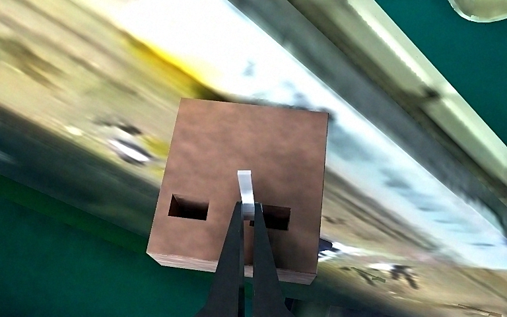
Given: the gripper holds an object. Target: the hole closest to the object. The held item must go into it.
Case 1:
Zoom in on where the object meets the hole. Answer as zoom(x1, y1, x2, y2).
zoom(180, 140, 300, 260)
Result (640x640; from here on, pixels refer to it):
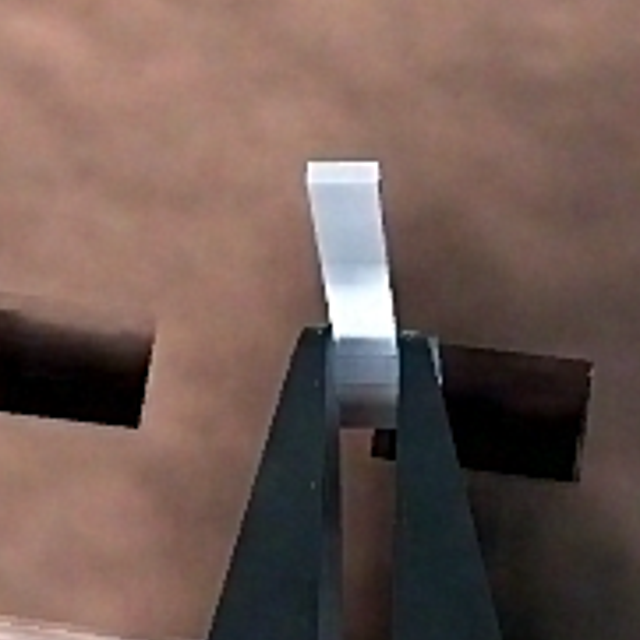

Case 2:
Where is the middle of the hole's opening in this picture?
[482, 408]

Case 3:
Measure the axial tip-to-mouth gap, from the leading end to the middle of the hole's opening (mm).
3.5

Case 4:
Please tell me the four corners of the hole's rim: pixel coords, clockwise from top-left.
[386, 336], [592, 361], [580, 482], [369, 457]

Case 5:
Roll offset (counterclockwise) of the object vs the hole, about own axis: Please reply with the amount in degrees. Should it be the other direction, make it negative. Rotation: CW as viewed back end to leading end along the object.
+7

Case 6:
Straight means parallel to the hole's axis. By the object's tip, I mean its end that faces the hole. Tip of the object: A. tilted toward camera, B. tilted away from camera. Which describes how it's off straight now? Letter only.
A

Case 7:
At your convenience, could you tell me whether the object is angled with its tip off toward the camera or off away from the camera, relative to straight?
Toward

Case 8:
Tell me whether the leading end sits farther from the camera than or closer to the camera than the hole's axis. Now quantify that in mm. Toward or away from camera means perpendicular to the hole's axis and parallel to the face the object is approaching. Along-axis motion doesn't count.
0.7 mm closer

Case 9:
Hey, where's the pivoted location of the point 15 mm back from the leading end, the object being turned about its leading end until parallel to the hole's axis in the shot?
[365, 317]

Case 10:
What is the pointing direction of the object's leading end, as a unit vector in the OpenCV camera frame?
[0.04, 0.44, 0.89]

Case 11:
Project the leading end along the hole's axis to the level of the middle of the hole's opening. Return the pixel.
[375, 422]

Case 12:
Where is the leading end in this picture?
[374, 405]

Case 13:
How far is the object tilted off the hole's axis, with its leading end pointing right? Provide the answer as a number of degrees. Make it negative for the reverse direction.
+1
